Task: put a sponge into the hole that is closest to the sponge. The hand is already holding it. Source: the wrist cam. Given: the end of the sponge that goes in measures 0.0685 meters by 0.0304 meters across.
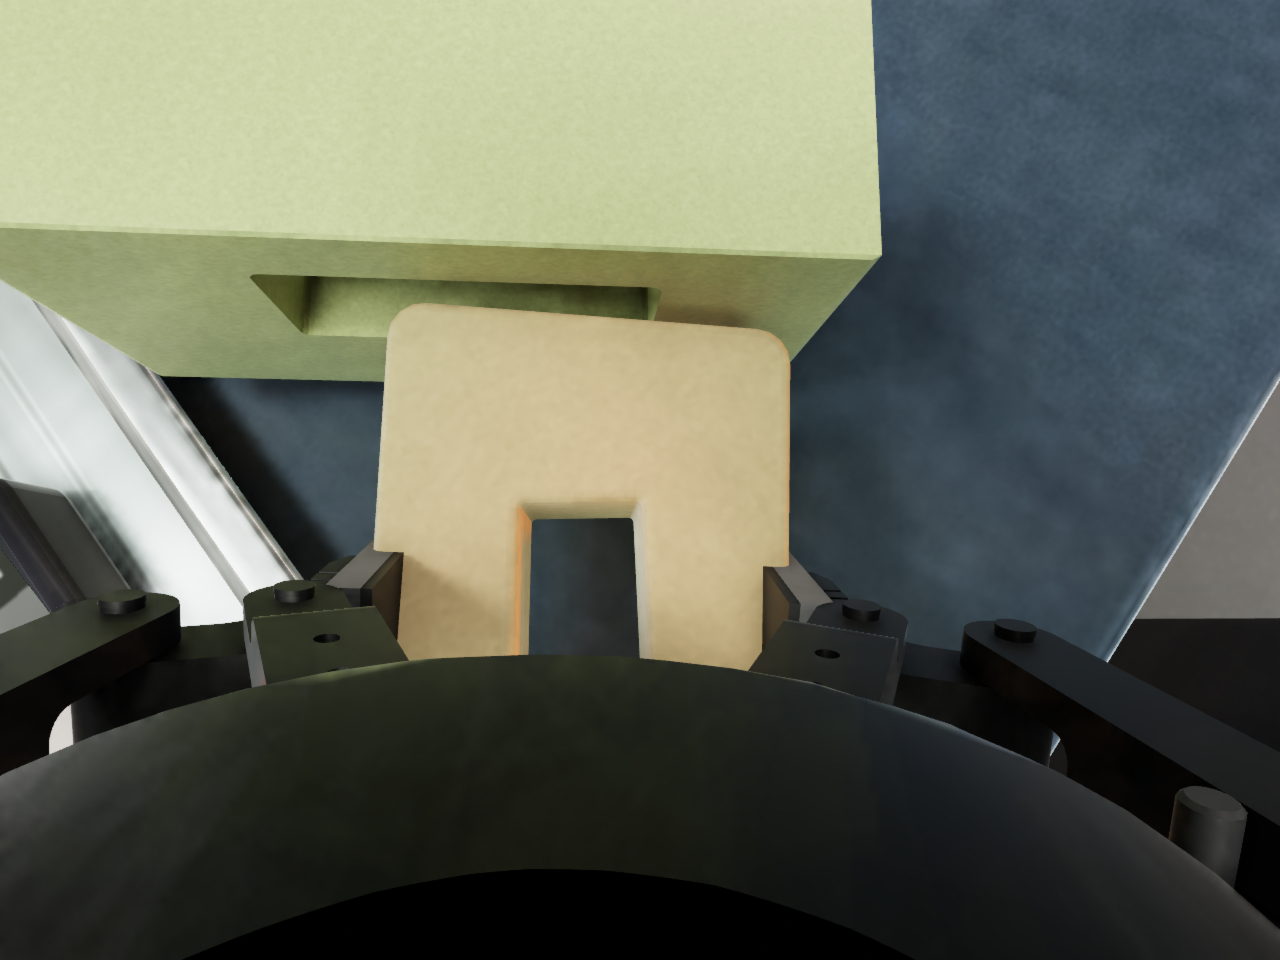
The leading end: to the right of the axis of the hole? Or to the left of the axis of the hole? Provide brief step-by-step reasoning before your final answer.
Leading end at (593, 340), hole at (468, 313)
Gap along the axis ≈ 5.7 mm
Pushed straight in, it lands at (593, 310)
Its miss has a component of 124.8 px right
Scale that way ≈ 5.42 px/mm
Offset = 124.8 / 5.42 = 23.0 mm
=> right
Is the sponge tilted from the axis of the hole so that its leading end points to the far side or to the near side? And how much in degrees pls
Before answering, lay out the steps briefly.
If it were straight, the sponge would be seen about 72° from end-on
It's seen about 73° from end-on
Its tail end leans 73 - 72 = 1° to the far side, so its leading end points to the near side
=> near side, 1 degree
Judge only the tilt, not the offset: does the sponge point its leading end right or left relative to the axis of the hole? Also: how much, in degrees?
right, 3 degrees
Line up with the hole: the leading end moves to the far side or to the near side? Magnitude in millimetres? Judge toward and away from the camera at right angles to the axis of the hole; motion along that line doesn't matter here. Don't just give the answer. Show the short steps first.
Leading end at (593, 340), hole at (468, 313)
Gap along the axis ≈ 5.7 mm
Pushed straight in, it lands at (593, 310)
Its miss has a component of 8.5 px to the near side
Scale that way ≈ 1.86 px/mm
Offset = 8.5 / 1.86 = 4.6 mm
=> far side, 4.6 mm
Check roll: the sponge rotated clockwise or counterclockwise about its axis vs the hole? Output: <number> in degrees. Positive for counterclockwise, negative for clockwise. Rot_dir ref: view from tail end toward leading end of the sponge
1
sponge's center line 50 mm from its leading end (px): (573, 614)
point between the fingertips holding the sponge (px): (583, 596)
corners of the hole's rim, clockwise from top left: (245, 273), (662, 287), (647, 344), (303, 334)
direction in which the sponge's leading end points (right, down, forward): [0.06, -0.99, 0.15]
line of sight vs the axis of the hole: 70 degrees
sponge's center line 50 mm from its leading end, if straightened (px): (589, 614)
